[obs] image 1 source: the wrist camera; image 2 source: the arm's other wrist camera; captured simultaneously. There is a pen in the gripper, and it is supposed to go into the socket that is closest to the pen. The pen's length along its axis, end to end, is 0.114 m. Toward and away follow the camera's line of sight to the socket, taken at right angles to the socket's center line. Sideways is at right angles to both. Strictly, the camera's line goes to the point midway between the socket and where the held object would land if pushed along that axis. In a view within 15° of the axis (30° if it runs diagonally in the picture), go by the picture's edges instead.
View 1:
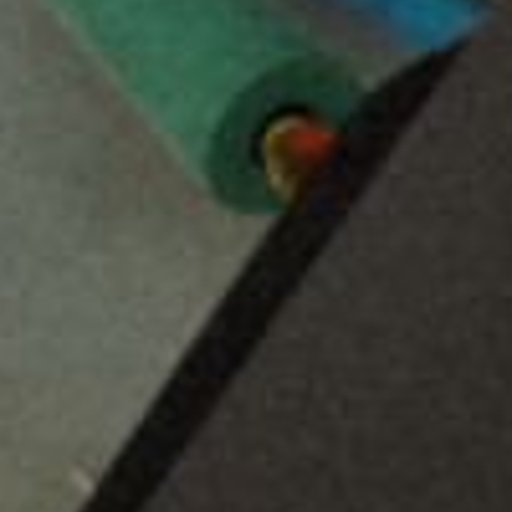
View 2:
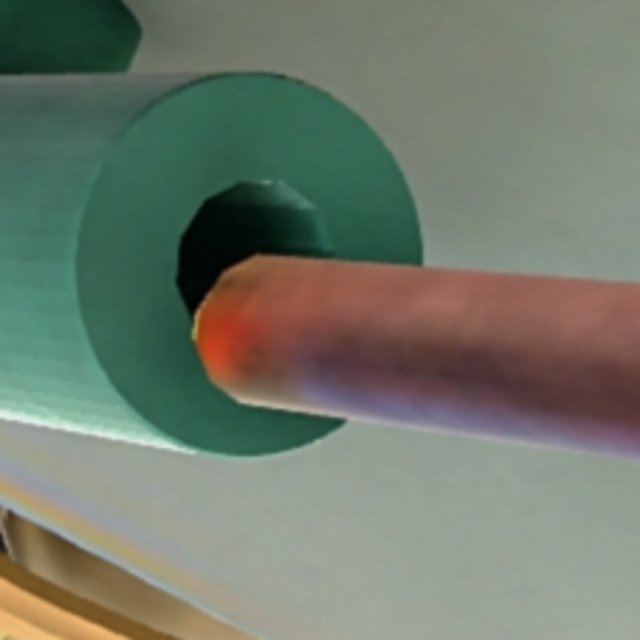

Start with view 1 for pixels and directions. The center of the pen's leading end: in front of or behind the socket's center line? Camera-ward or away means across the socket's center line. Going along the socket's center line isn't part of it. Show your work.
View 1: leading end at [283, 138], socket at [287, 136]
View 2: leading end at [236, 327], socket at [257, 266]
Let g be the gap along the axis, d the offset away from view 1's camera, and s the offset to the right in view 1
s ≈ -0.4 mm
In view 1 it looks -0.1 mm out along the axis: 0.75 g + 0.67 d = -0.1
In view 2 it looks 3.5 mm across the axis (down is positive): -0.68 d - 0.74 s = 3.5
Solving: g = 4.1 mm, d = -4.7 mm
Answer: In front
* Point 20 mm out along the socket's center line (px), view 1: [381, 233]
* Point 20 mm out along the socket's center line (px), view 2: [441, 281]
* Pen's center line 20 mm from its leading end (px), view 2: [431, 349]
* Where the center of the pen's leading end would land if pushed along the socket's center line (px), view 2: [201, 323]
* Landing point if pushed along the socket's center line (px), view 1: [265, 119]
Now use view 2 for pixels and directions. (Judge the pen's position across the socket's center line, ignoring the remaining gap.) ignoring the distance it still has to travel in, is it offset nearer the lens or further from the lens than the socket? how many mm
nearer the lens, 3.1 mm
